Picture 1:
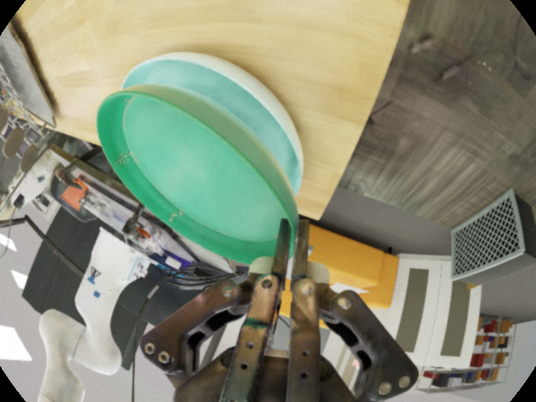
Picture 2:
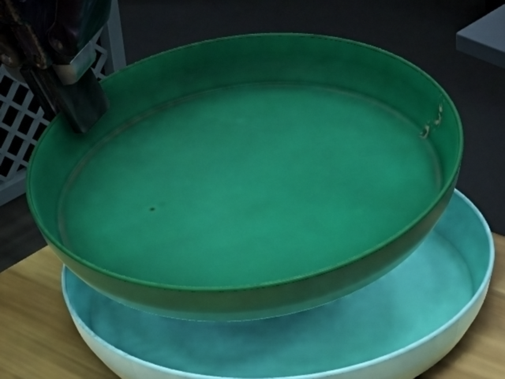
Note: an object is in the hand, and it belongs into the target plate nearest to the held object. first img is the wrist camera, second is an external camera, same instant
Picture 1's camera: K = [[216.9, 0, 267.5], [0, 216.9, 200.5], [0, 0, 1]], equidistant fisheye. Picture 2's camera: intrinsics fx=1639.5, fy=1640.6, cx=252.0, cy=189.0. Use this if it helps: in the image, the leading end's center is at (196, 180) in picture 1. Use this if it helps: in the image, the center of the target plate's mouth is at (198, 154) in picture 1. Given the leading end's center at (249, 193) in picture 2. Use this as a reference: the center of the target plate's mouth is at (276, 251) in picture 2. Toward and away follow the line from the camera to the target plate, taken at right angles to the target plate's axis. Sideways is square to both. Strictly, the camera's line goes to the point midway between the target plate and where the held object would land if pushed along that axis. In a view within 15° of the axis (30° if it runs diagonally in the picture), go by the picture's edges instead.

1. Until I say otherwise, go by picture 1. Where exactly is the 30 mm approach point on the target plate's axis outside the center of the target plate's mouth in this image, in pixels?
(180, 181)
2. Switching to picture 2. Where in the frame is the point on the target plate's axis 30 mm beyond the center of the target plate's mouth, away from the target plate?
(271, 190)
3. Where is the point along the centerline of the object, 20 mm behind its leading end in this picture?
(243, 154)
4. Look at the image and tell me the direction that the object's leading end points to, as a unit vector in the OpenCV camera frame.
[0.12, 0.80, 0.58]
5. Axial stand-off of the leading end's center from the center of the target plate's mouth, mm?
24 mm
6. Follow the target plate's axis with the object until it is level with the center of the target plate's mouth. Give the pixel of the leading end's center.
(253, 242)
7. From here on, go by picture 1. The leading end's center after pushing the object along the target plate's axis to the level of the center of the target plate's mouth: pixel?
(211, 158)
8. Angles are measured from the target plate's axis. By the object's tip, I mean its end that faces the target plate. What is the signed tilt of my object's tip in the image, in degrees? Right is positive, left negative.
6°
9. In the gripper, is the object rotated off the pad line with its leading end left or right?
right
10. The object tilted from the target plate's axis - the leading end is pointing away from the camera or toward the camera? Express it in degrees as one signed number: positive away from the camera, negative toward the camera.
4
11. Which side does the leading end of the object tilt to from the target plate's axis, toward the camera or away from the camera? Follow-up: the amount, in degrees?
away, 4 deg
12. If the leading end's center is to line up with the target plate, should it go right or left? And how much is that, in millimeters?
left, 11 mm
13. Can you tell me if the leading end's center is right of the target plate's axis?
yes
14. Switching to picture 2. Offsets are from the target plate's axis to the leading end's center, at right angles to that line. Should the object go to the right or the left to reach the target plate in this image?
The right
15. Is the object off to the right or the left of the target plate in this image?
The left
